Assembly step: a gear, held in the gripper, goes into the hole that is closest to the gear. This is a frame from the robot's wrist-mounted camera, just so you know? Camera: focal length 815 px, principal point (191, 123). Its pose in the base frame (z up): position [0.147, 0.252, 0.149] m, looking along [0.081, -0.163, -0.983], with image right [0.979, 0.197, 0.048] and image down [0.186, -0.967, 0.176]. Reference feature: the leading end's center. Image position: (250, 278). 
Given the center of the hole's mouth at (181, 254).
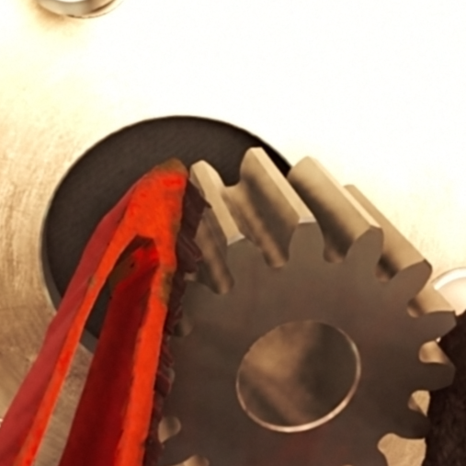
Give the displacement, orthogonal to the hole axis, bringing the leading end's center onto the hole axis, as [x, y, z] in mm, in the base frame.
[-8.7, -5.8, 0.0]
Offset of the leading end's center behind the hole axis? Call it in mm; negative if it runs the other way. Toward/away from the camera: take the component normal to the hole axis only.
-2
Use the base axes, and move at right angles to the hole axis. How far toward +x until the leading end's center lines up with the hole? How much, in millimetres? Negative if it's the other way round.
-9
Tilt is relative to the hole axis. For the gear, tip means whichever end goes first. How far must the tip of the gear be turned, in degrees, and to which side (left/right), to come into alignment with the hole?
5 degrees, right
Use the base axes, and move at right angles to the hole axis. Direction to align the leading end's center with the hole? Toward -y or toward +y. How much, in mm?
6 mm -y
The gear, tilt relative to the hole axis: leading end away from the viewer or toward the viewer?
Toward
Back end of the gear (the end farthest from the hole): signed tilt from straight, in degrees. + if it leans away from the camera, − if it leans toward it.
9°
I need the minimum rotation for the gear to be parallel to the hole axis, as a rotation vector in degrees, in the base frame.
[-6, -8, 0]
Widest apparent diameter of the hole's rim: 279 px
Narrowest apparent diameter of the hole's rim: 265 px
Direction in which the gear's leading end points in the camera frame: [-0.17, -0.30, 0.94]
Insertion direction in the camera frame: [-0.05, -0.18, 0.98]
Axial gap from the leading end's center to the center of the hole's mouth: 23 mm
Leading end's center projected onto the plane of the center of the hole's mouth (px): (235, 232)
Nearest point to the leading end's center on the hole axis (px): (187, 304)
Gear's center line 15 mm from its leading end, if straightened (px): (263, 319)
